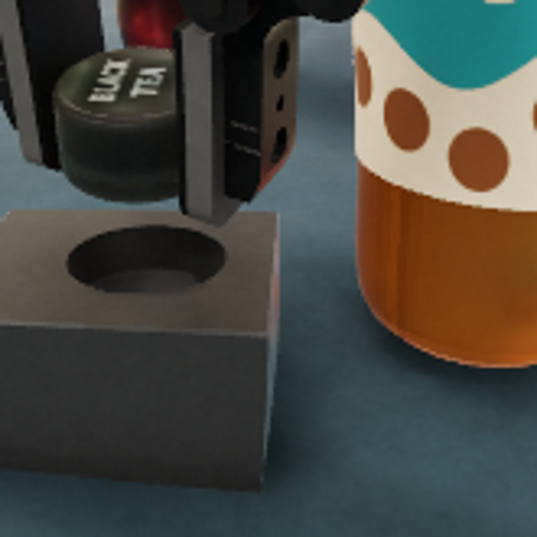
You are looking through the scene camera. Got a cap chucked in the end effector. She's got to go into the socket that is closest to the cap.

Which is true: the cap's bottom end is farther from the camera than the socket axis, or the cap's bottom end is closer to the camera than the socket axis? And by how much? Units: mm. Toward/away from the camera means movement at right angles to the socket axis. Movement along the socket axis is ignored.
1.8 mm farther
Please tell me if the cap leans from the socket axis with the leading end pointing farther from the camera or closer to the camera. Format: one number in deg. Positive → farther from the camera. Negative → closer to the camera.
+14
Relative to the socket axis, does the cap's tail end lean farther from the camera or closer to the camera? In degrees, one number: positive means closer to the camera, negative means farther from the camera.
+14
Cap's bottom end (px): [140, 157]
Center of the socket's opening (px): [146, 257]
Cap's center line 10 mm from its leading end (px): [135, 111]
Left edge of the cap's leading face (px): [61, 163]
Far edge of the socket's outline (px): [144, 225]
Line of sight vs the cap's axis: 57°
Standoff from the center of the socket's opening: 19.5 mm
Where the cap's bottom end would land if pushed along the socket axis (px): [146, 253]
